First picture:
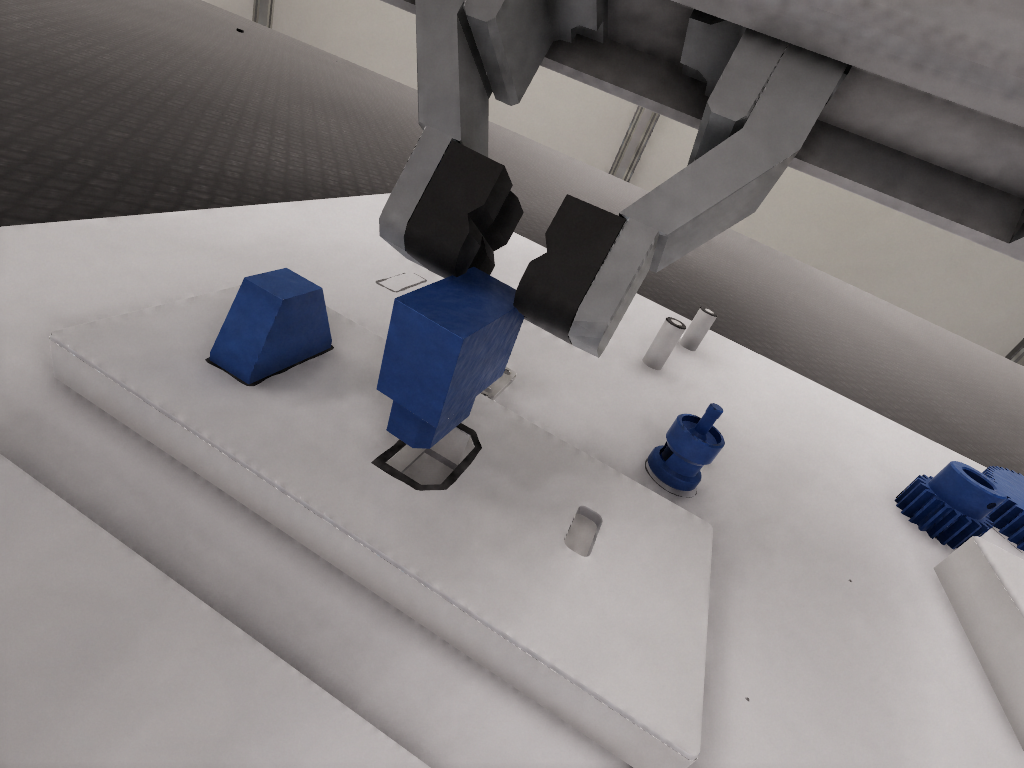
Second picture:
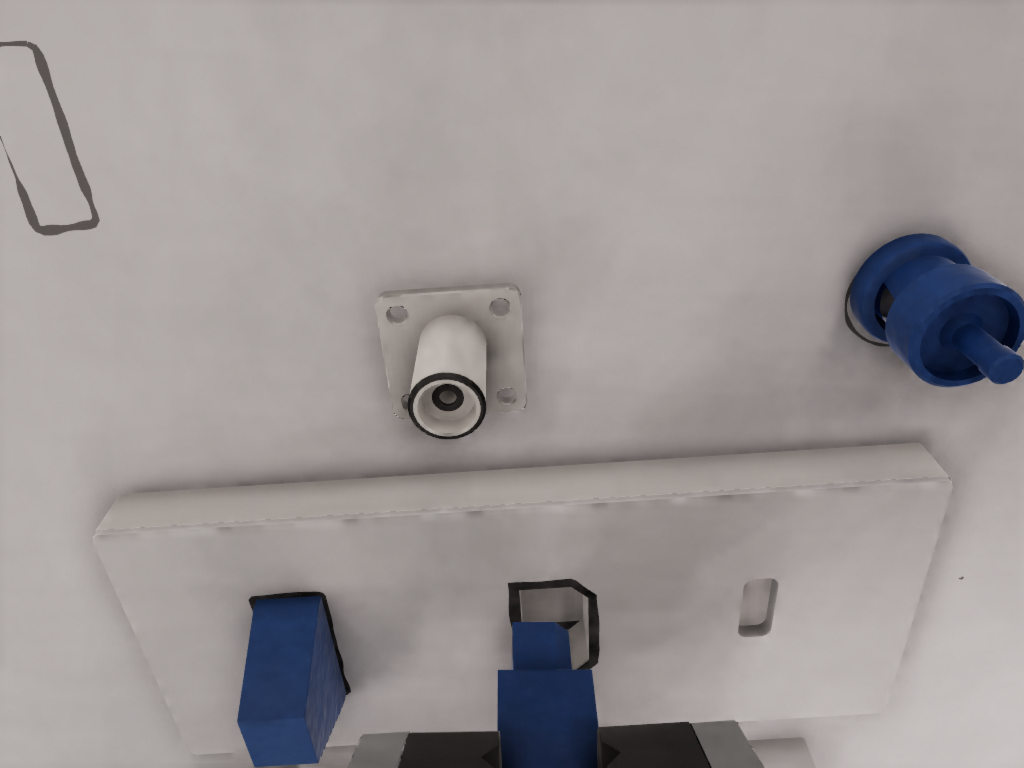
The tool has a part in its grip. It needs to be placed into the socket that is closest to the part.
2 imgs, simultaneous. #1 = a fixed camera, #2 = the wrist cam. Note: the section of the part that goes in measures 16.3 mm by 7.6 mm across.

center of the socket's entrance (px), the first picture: (436, 450)
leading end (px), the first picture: (433, 420)
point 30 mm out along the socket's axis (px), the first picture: (491, 303)
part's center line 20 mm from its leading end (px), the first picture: (461, 324)
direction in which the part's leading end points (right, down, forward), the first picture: [-0.30, 0.77, 0.56]
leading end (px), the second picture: (538, 658)
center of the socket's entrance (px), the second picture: (555, 632)
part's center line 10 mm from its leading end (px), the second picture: (542, 726)
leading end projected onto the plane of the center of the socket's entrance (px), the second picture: (536, 631)
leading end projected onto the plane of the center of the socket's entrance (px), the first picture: (425, 440)
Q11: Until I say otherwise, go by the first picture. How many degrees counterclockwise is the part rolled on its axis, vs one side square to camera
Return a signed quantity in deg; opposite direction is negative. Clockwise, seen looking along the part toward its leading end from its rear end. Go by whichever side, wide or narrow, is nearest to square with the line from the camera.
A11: -25
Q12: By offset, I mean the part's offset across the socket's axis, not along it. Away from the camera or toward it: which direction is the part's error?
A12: Away from the camera.
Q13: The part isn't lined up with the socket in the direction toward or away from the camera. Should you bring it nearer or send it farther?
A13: Nearer
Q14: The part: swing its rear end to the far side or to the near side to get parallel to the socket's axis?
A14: far side
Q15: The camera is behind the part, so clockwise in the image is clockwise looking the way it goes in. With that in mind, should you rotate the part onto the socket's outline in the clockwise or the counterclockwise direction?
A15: Rotate it in the counterclockwise direction.
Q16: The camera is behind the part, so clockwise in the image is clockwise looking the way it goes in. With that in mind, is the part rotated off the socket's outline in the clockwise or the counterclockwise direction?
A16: It's rotated off in the clockwise direction.
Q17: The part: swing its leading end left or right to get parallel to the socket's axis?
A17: left
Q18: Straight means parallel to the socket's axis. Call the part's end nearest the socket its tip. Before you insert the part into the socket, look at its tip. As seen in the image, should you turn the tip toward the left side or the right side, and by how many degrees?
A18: The left side, 2 degrees
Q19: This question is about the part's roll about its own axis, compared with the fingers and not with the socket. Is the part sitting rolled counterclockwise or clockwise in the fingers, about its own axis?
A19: clockwise
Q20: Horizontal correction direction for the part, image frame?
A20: right
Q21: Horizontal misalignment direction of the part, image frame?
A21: left
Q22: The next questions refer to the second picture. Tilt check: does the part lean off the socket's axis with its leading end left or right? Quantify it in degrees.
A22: right, 1°
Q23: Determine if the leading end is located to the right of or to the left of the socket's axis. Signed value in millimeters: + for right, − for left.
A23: -2.7
